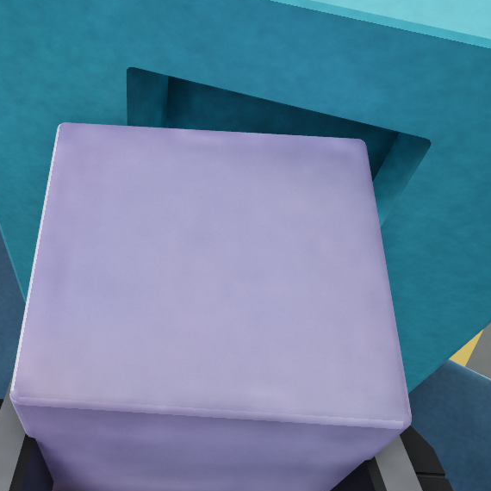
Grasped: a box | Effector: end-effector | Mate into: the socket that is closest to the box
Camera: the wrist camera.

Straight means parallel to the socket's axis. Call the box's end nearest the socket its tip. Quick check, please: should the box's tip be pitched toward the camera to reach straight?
Yes
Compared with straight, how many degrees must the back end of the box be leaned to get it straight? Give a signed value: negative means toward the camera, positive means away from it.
+4°
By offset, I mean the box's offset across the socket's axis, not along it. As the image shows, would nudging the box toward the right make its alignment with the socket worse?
No
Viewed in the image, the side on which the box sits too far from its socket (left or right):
Left
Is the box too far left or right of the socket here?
left
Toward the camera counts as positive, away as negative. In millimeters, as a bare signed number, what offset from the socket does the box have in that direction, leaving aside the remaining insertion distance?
-1.1
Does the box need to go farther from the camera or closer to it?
Closer to the camera, by 1.1 mm.
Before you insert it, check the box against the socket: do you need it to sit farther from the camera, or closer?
Closer
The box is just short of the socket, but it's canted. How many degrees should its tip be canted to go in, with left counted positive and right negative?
-15°
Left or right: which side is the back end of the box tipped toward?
Right
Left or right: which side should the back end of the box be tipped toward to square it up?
Left
